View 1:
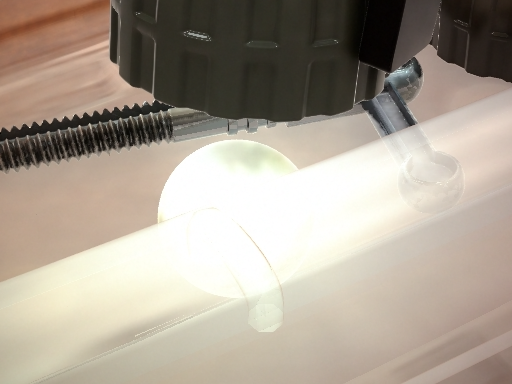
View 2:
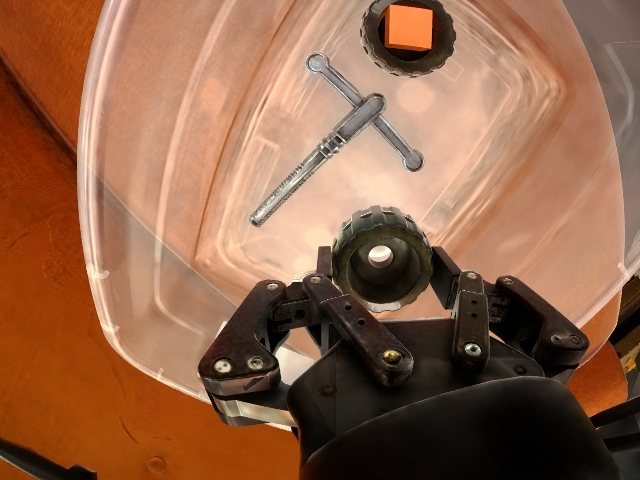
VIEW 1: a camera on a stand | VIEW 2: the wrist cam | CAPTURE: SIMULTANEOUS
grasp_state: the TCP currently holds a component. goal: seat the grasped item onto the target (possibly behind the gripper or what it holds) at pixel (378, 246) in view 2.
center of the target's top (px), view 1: (237, 157)
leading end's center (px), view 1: (249, 61)
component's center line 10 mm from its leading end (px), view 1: (253, 18)
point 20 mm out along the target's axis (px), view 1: (236, 83)
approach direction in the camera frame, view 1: [-0.01, 0.76, 0.65]
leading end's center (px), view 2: (379, 250)
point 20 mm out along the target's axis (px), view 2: (381, 262)
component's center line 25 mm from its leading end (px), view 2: (383, 268)
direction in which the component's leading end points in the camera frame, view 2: [0.10, -0.37, 0.93]
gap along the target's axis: 19.4 mm
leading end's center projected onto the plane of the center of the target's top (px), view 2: (376, 234)
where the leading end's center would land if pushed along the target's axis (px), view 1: (249, 132)
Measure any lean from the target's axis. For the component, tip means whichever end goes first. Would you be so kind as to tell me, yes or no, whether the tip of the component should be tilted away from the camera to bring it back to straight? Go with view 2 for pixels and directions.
No
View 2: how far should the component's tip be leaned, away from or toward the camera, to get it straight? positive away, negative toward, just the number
-11°
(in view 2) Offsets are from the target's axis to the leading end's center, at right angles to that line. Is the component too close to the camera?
Yes.
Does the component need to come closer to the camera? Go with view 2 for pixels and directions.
No.
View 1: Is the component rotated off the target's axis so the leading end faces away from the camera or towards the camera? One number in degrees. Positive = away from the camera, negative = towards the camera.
-10
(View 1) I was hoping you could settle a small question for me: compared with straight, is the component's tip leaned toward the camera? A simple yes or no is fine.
Yes
